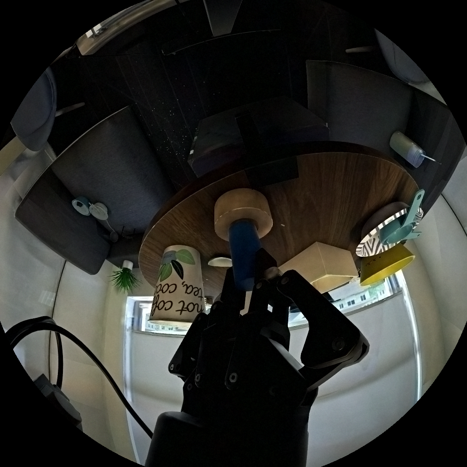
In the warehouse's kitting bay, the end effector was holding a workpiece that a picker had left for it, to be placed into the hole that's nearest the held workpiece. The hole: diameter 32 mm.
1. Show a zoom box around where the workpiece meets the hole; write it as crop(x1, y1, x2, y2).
crop(170, 190, 290, 310)
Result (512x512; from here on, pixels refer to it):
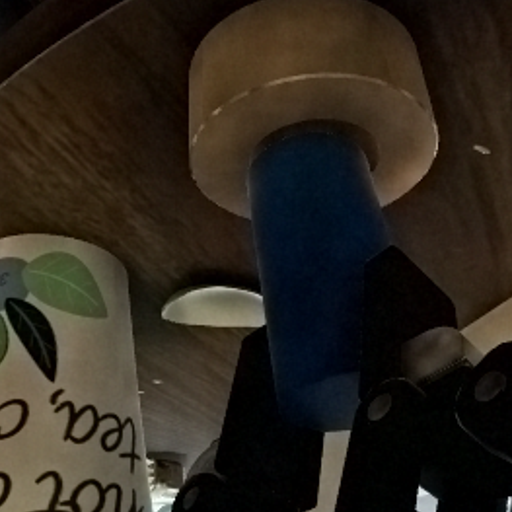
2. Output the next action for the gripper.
Swing the workpiece's back end 4° to the left and 6° further from the camera, pivoting on its leading end. Shift the workpiece 2.2 mm to the right. Then slide it straight in.
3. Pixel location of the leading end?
(307, 175)
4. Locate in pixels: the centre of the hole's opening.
(315, 161)
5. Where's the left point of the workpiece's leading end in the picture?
(246, 185)
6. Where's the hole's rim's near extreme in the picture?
(310, 119)
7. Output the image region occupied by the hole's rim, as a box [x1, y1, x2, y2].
[249, 119, 380, 197]
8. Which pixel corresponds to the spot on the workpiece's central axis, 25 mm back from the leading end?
(325, 259)
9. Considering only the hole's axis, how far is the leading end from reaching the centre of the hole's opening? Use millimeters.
3.8 mm
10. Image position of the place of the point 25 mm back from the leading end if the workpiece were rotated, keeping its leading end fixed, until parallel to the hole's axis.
(317, 267)
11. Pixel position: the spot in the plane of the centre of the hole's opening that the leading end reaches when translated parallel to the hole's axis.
(305, 162)
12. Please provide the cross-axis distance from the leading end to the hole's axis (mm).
2.2
